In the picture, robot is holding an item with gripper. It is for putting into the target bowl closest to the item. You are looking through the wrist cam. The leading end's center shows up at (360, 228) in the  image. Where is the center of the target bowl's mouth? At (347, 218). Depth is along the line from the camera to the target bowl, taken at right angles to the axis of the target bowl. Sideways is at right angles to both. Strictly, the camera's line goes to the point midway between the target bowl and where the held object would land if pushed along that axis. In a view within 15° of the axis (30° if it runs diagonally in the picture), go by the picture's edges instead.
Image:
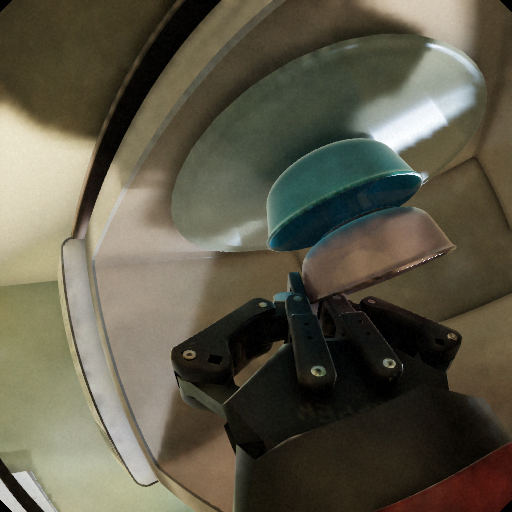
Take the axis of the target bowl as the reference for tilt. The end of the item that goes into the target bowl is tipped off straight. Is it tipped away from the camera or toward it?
away
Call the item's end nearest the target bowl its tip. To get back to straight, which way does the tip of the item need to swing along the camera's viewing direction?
Toward the camera
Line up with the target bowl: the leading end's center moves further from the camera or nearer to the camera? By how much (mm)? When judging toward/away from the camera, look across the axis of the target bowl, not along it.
Unclear from this view: probably between 22.0 mm nearer and 9.0 mm nearer. I'd look again from closer, or from another side.
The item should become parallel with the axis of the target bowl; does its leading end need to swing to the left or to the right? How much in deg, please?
Left, 0.9°
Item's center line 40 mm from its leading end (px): (380, 280)
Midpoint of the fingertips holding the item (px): (301, 284)
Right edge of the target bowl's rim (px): (419, 186)
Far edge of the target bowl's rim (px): (354, 230)
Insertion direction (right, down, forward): [-0.32, -0.92, 0.22]
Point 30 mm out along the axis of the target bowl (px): (365, 259)
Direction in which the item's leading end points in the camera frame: [-0.27, -0.92, 0.28]
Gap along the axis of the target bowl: 7.1 mm
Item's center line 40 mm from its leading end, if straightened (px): (381, 280)
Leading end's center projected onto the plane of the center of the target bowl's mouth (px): (356, 219)
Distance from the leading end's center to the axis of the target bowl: 14.1 mm
